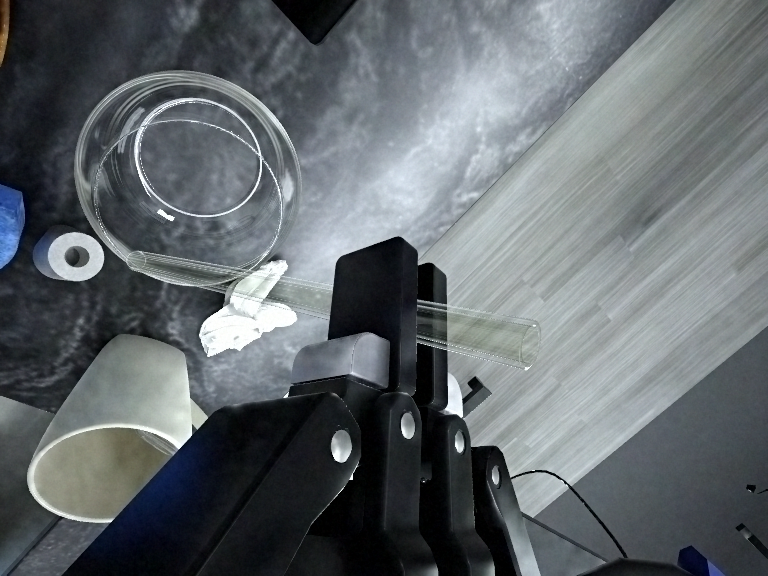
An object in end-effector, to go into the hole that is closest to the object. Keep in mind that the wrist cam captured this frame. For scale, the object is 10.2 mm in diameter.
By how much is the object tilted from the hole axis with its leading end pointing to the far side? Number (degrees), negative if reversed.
3

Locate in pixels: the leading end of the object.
(136, 260)

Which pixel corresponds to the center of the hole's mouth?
(77, 256)

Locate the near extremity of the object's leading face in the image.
(125, 260)

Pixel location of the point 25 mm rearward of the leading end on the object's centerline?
(156, 264)

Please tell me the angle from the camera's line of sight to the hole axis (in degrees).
17 degrees

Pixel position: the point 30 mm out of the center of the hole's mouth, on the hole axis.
(95, 256)

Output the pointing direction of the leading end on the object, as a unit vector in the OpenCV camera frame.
[-0.74, -0.12, 0.66]

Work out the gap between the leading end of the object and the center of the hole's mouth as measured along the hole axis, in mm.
84.4 mm

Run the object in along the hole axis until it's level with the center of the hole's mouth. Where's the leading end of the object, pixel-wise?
(77, 259)
